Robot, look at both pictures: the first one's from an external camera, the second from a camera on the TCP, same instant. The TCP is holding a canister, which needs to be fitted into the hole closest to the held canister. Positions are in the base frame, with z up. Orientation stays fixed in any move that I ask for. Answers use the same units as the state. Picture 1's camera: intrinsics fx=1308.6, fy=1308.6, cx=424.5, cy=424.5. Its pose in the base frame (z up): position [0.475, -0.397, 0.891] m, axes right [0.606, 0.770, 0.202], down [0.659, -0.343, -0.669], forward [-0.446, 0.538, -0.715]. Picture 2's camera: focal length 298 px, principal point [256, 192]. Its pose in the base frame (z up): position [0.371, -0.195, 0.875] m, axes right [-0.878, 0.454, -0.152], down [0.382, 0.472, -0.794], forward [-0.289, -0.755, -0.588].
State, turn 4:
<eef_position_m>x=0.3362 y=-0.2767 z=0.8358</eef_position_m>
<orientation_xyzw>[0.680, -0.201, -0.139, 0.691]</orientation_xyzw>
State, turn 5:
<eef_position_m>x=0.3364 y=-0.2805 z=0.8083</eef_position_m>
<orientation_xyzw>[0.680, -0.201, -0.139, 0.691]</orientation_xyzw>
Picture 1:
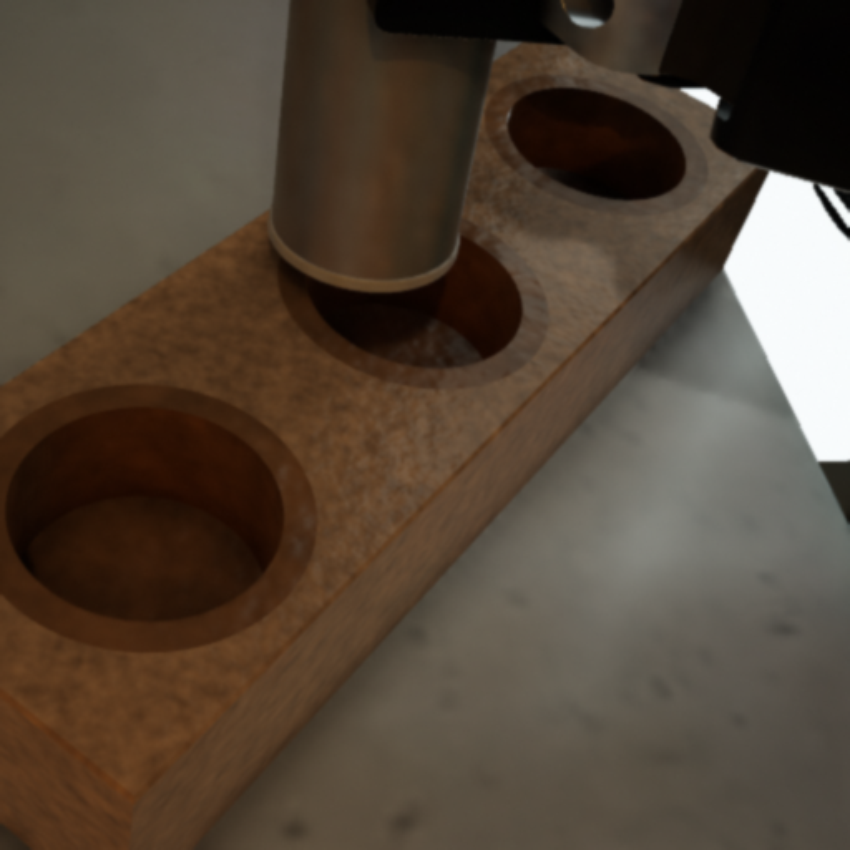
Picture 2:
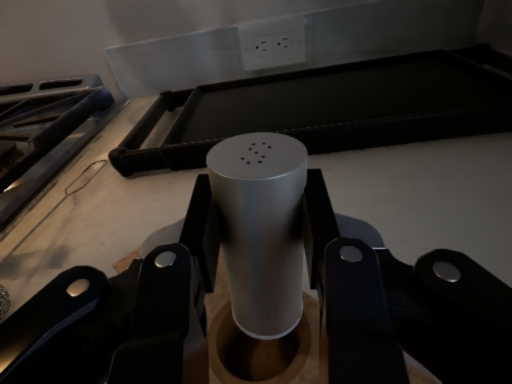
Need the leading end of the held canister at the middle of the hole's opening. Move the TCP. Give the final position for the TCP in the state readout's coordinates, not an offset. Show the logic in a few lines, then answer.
Now at x=0.3364 y=-0.2805 z=0.8083
Move by x=0.0094 y=0.0061 z=-0.0071
x: 0.3364 + 0.0094 = 0.3458
y: -0.2805 + 0.0061 = -0.2744
z: 0.8083 - 0.0071 = 0.8012
Answer: x=0.3458 y=-0.2744 z=0.8012
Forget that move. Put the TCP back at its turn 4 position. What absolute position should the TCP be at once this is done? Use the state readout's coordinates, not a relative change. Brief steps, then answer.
Now at x=0.3364 y=-0.2805 z=0.8083
Move by x=-0.0002 y=0.0038 z=0.0275
x: 0.3364 - 0.0002 = 0.3362
y: -0.2805 + 0.0038 = -0.2767
z: 0.8083 + 0.0275 = 0.8358
Answer: x=0.3362 y=-0.2767 z=0.8358
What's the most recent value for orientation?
[0.680, -0.201, -0.139, 0.691]
